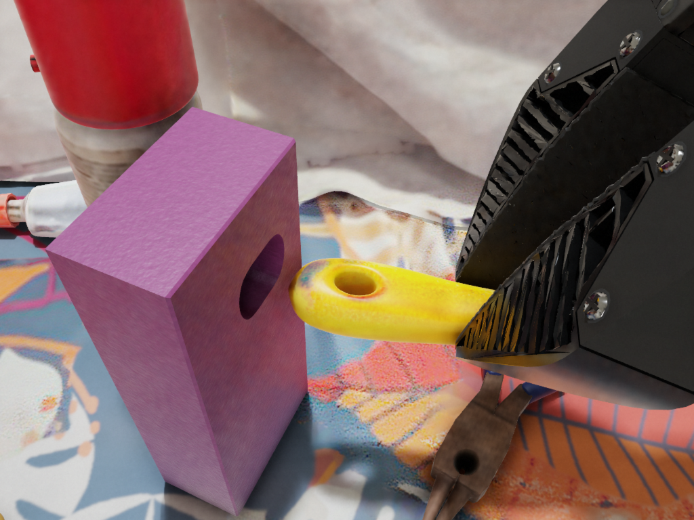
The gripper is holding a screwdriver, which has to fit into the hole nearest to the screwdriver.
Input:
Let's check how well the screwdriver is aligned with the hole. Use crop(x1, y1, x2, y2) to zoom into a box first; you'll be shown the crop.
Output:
crop(200, 160, 520, 480)
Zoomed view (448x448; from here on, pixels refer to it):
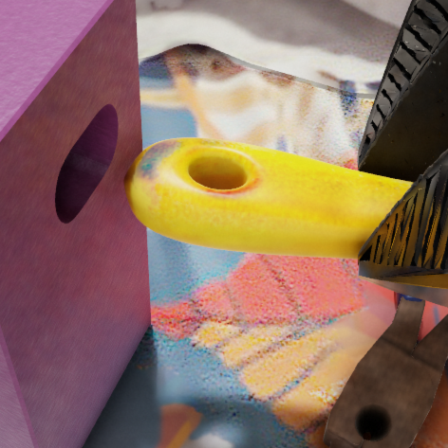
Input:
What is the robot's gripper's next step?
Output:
Tilt the screwdriver's back end 12° toward the bottom of the picture and 14° to the near side, pivoting on its leading end. Move the screwdriver 14 mm to the near side. Then push it straight in.
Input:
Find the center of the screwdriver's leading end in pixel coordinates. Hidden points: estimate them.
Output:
[123, 179]
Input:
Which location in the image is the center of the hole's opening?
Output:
[88, 163]
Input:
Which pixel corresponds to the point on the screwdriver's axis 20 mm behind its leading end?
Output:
[235, 196]
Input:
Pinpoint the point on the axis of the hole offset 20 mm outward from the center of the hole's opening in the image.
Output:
[200, 205]
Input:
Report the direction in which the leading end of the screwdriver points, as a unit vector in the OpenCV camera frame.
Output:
[-0.99, -0.15, -0.01]
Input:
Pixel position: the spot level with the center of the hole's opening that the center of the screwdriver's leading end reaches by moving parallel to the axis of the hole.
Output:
[113, 175]
